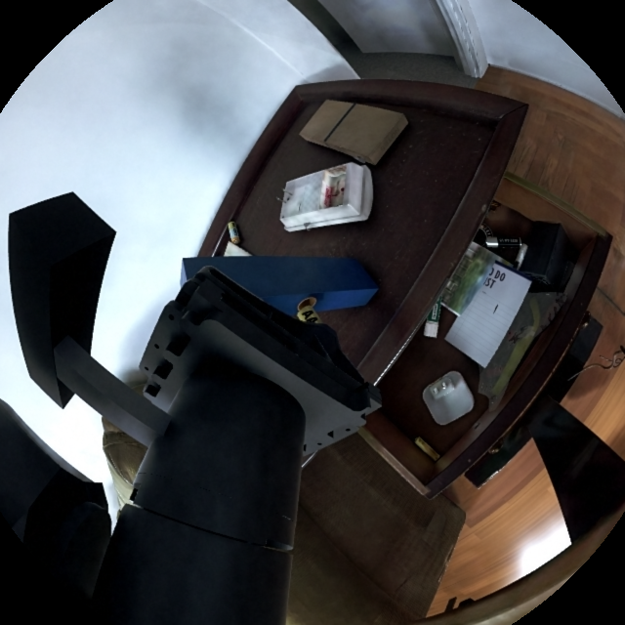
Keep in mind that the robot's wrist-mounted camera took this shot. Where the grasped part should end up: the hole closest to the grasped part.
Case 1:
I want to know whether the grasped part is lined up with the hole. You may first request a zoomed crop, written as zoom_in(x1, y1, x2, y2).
zoom_in(270, 250, 370, 350)
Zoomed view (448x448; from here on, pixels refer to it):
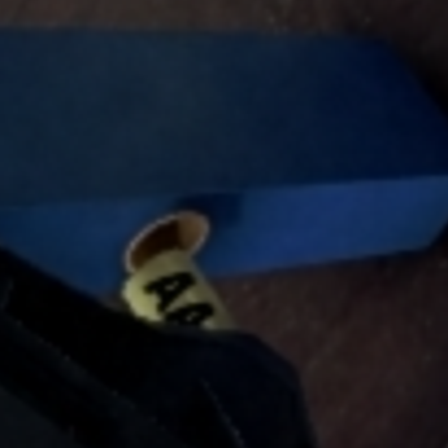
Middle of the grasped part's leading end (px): [154, 272]
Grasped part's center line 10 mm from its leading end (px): [183, 316]
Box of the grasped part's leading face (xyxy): [121, 247, 186, 295]
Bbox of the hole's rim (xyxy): [129, 216, 203, 271]
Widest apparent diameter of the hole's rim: 83 px
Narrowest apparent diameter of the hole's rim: 41 px
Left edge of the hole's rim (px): [130, 265]
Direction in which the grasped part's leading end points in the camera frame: [-0.52, -0.78, 0.33]
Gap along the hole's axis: 5.8 mm
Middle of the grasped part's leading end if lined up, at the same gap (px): [180, 268]
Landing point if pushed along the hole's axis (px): [140, 248]
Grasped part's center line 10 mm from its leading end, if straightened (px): [179, 315]
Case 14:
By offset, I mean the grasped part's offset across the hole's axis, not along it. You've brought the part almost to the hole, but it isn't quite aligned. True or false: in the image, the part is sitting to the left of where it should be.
True
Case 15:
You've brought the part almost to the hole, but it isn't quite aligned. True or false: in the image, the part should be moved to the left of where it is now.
False
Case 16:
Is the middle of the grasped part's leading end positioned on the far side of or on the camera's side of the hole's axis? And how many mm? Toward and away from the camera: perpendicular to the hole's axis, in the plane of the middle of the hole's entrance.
Camera's side, 3.8 mm
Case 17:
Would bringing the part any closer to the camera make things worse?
Yes
